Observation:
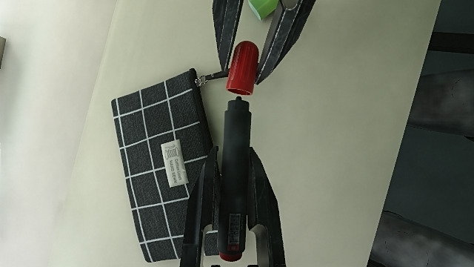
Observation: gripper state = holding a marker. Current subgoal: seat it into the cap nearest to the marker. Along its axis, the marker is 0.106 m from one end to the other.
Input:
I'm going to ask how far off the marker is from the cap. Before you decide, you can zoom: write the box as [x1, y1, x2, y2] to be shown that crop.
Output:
[170, 30, 300, 160]
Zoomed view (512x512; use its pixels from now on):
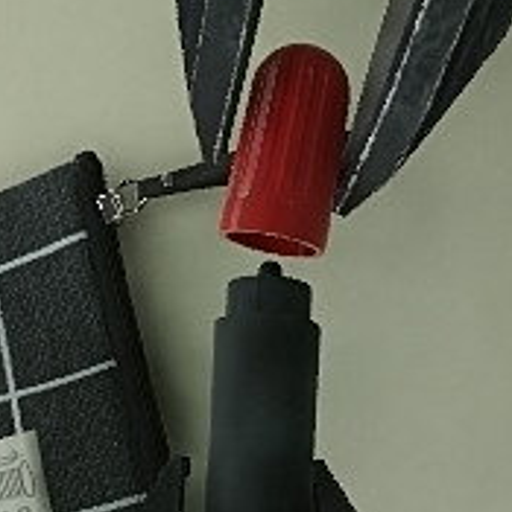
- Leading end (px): [270, 260]
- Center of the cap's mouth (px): [271, 244]
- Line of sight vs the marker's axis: 70.9 deg
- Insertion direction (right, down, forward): [0.19, -0.98, -0.02]
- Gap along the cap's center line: 3 mm
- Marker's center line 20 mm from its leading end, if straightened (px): [249, 369]
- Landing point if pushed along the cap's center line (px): [273, 245]
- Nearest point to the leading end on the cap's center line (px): [268, 260]
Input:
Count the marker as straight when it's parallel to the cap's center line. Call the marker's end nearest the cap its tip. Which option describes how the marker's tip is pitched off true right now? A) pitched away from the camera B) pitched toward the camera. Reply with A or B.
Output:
A
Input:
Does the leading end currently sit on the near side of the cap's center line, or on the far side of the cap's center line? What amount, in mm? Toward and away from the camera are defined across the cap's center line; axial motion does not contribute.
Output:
Hard to tell from this view: probably between 6 mm to the near side and 6 mm to the far side. I'd look again from closer, or from another side.
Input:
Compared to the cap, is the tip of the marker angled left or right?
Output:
Left.
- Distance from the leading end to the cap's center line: 1 mm
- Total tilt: 12.3 deg
